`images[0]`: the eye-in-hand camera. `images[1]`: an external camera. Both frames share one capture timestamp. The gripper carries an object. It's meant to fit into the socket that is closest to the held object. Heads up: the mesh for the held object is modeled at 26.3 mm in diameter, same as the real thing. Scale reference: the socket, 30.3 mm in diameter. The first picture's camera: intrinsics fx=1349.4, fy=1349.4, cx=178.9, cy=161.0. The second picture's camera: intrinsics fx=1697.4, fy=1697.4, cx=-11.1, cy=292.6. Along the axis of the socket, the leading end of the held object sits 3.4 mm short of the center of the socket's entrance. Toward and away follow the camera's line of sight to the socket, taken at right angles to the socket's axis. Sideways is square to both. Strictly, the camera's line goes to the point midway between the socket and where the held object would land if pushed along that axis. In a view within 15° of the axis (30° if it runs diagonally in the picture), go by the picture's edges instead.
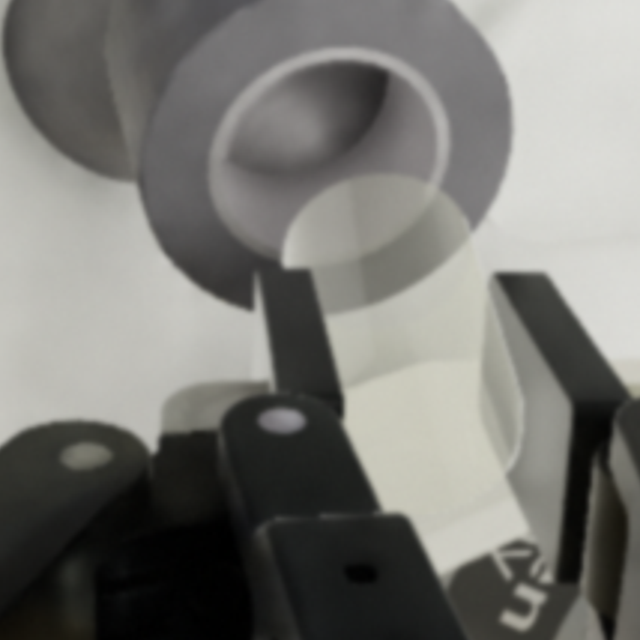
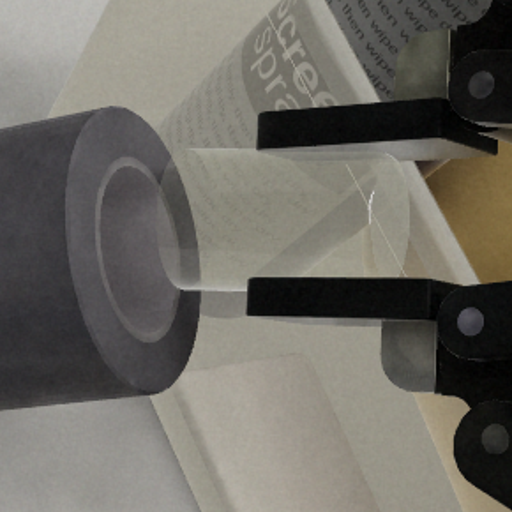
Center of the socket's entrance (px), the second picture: [139, 249]

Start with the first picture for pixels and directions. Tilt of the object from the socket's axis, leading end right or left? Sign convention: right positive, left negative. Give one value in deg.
+9

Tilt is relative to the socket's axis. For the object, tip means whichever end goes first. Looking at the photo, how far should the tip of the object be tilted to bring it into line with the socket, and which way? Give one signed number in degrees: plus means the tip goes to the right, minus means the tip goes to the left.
-9°
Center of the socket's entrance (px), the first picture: [330, 161]
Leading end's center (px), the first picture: [377, 254]

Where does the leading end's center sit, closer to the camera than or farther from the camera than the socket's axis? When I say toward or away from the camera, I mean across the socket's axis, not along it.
Farther

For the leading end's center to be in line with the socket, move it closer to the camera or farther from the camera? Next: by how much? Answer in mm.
Closer, 15.2 mm
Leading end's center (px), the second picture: [186, 219]
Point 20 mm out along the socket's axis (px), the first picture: [371, 238]
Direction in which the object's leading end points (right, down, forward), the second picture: [-0.86, -0.03, 0.51]
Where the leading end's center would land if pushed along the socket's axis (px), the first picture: [370, 242]
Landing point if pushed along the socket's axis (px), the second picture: [169, 221]
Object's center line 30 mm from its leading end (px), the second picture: [341, 220]
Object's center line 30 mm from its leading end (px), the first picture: [409, 394]
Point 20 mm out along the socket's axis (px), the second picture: [242, 233]

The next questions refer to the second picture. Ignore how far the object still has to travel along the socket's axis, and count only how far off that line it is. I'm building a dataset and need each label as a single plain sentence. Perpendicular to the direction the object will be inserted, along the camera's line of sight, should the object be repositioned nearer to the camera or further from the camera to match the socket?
It should be repositioned nearer to the camera.
